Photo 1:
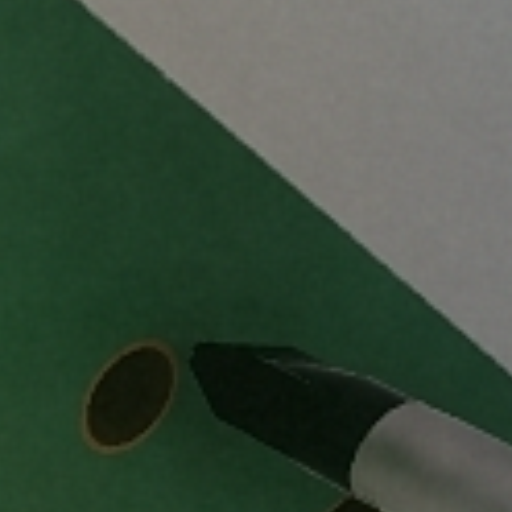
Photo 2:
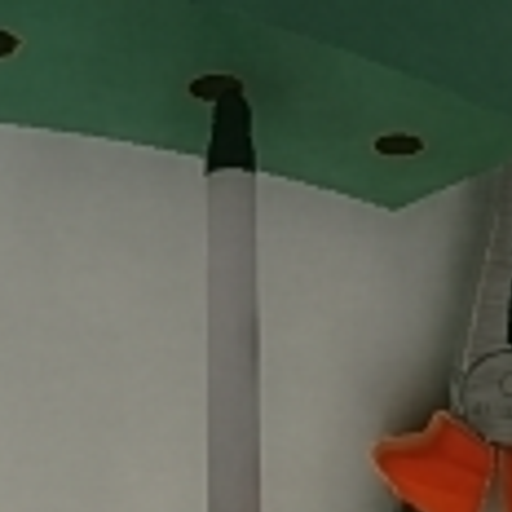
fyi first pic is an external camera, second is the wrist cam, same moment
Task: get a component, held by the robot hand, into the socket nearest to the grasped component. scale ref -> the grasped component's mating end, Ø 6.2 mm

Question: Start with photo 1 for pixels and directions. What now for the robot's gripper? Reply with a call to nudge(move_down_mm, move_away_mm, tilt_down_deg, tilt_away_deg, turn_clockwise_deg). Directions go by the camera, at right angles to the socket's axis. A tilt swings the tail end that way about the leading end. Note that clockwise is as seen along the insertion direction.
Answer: nudge(4.3, 0.3, -1, 0, 0)

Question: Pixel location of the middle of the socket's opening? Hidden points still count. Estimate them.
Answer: [130, 397]

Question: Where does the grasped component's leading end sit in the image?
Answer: [199, 354]

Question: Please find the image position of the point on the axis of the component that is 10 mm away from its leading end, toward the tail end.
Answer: [328, 419]

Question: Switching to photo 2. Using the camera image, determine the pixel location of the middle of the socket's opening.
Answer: [216, 88]

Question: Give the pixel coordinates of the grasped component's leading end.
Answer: [230, 89]

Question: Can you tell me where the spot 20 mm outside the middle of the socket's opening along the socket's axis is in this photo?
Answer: [217, 209]

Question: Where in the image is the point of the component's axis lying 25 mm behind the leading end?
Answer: [231, 250]

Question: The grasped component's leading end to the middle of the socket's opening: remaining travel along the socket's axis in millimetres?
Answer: 3 mm

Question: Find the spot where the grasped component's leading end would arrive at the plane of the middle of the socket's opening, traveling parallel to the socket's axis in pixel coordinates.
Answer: [230, 72]

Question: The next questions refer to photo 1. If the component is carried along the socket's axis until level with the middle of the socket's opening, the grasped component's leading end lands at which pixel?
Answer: [164, 336]

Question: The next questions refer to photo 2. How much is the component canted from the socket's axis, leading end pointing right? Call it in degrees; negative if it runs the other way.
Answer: 0

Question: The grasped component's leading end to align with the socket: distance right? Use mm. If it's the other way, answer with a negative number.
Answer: -2

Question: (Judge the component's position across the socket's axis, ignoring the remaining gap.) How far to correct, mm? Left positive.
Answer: 2 mm

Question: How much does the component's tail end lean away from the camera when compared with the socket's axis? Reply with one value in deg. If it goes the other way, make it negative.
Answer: 1
